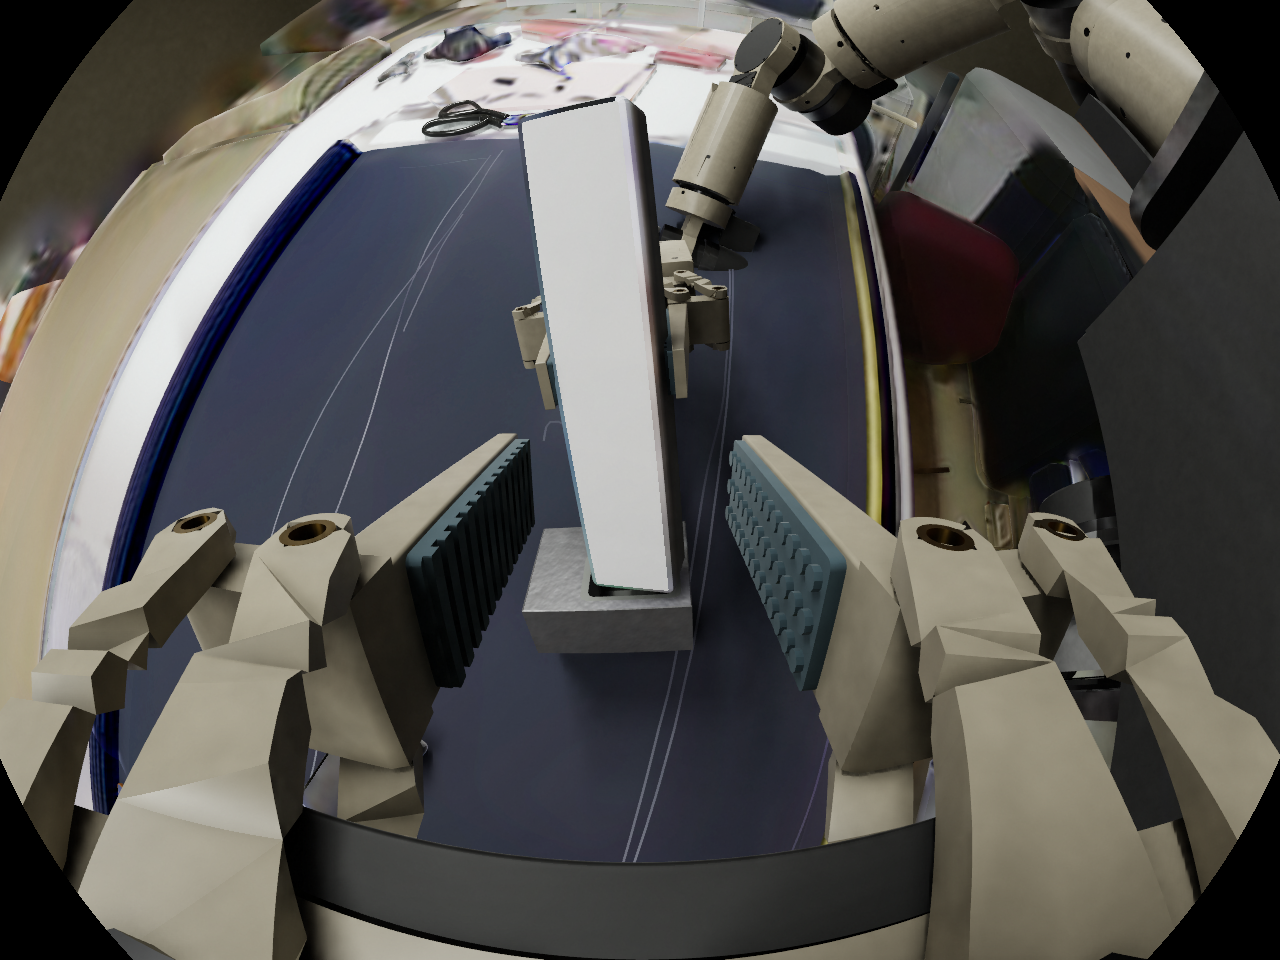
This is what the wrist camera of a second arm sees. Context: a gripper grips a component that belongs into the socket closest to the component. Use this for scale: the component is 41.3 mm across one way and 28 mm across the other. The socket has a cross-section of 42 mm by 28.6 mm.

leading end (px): (640, 573)
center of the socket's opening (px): (630, 574)
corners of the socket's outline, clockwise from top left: (592, 557), (671, 553), (673, 593), (587, 597)
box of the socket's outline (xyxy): [587, 553, 673, 597]
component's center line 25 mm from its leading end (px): (634, 532)
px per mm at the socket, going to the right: 2.0
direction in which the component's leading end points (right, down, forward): [0.10, 0.87, 0.48]
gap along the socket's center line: 4.2 mm
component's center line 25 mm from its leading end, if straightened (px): (635, 535)
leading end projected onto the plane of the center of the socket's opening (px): (640, 579)
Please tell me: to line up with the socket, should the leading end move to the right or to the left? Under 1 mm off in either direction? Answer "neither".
left
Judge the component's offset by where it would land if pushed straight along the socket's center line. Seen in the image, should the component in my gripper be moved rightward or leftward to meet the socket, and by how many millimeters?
Leftward, 4.6 mm
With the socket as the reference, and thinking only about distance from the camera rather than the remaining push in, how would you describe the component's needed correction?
Further from the camera
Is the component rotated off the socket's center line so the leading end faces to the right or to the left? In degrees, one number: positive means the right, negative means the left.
0
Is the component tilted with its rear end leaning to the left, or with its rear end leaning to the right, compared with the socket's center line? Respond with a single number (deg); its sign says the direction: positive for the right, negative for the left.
0
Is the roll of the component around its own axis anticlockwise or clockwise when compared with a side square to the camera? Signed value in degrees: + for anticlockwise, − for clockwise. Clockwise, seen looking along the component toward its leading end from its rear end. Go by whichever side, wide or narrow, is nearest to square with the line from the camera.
-20
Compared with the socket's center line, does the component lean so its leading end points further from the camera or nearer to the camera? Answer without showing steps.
nearer
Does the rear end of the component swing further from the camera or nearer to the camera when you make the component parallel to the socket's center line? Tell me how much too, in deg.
5° nearer
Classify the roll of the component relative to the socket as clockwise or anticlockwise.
clockwise
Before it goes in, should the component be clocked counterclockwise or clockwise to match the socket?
counterclockwise
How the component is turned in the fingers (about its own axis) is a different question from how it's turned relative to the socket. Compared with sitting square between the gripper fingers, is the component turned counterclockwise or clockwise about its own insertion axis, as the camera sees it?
Clockwise
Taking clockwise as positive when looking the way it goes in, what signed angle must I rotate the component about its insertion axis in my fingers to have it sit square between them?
-12°
